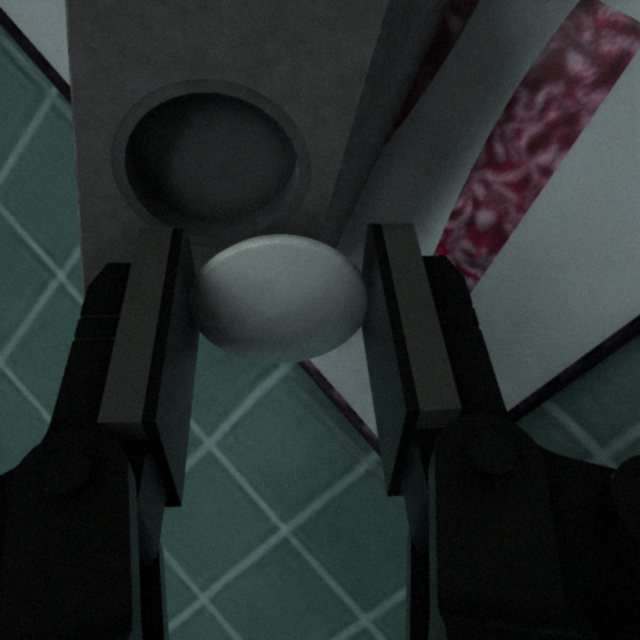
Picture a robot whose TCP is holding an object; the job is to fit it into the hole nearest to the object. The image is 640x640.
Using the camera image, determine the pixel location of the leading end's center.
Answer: [279, 275]
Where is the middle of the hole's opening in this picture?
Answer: [213, 173]
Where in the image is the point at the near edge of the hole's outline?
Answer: [210, 92]
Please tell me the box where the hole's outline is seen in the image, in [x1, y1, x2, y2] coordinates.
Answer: [124, 92, 298, 238]
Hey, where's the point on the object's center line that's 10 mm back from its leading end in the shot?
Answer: [280, 319]
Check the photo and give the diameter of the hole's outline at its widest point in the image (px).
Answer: 175 px
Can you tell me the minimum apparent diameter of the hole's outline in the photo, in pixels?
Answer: 145 px
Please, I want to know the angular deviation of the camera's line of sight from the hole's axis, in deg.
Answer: 34.5 deg
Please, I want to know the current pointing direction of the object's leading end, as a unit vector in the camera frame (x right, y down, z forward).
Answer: [-0.06, -0.75, 0.66]
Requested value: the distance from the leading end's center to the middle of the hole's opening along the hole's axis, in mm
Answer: 17.0 mm
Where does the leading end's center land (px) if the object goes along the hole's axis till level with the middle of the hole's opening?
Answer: [276, 214]
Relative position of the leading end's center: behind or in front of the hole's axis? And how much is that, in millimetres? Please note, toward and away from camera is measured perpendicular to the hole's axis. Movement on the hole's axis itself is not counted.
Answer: behind, 8.6 mm
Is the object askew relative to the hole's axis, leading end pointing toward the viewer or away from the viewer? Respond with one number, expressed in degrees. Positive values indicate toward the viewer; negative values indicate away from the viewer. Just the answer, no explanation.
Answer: 1.2
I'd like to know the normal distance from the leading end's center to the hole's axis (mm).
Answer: 14.5 mm
